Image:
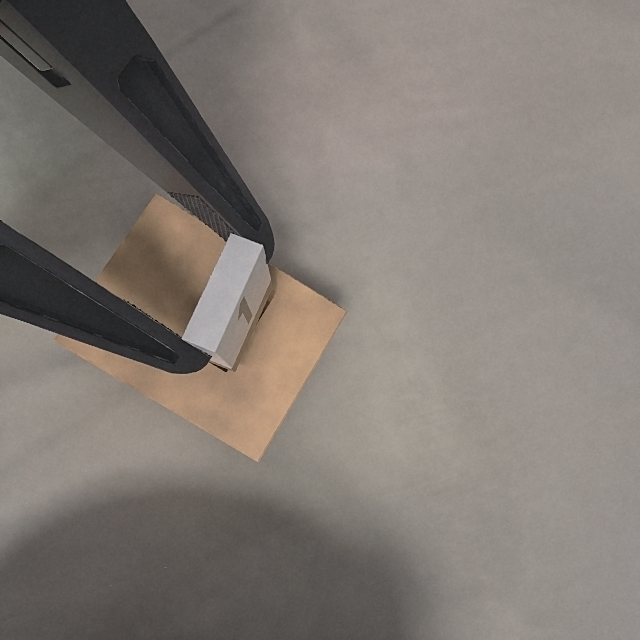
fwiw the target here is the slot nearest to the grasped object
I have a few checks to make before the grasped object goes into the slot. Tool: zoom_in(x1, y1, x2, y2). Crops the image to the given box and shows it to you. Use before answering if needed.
zoom_in(130, 270, 300, 440)
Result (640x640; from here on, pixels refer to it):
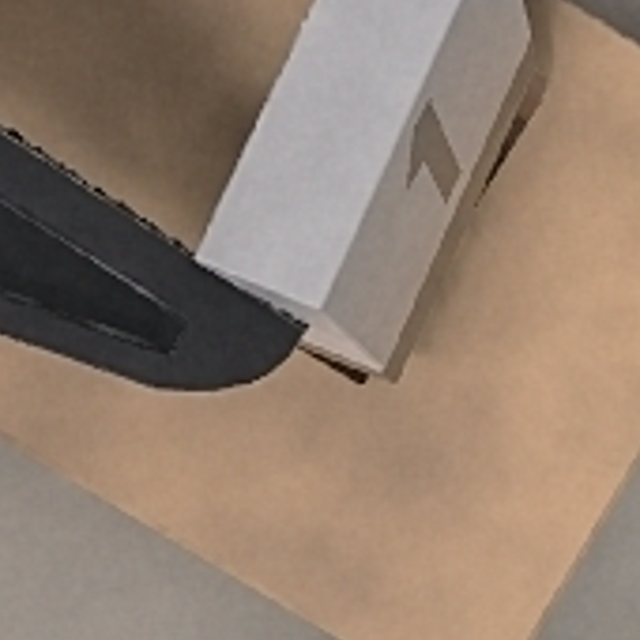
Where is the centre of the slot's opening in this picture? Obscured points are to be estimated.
(406, 199)
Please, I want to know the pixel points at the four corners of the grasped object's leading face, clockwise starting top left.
(443, 31), (538, 69), (398, 386), (301, 346)
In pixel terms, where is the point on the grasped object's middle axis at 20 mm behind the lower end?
(385, 141)
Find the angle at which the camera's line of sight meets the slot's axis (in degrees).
7.1
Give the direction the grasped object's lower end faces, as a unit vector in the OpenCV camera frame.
[-0.02, 0.22, 0.98]
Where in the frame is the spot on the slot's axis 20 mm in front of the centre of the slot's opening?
(408, 162)
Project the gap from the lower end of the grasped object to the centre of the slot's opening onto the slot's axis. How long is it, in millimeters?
Unclear when looking along the axis: probably 0 to 11 mm. A look from the side would settle it.
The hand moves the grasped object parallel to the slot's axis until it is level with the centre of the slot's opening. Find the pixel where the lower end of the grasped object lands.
(420, 214)
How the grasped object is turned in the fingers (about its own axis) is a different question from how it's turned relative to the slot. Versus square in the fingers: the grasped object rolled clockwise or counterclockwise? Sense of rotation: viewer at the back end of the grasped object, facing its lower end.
counterclockwise
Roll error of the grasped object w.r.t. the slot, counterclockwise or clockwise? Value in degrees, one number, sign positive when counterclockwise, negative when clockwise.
8.3
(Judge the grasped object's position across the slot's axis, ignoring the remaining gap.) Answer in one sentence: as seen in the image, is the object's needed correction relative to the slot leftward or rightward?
Its needed correction is leftward.
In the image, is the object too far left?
No
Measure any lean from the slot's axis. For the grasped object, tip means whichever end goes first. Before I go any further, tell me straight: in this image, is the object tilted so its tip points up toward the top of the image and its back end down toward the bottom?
No
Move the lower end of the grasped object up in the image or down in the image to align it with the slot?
up
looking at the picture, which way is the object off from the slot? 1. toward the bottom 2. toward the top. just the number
1
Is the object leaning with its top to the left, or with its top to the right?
Top to the left
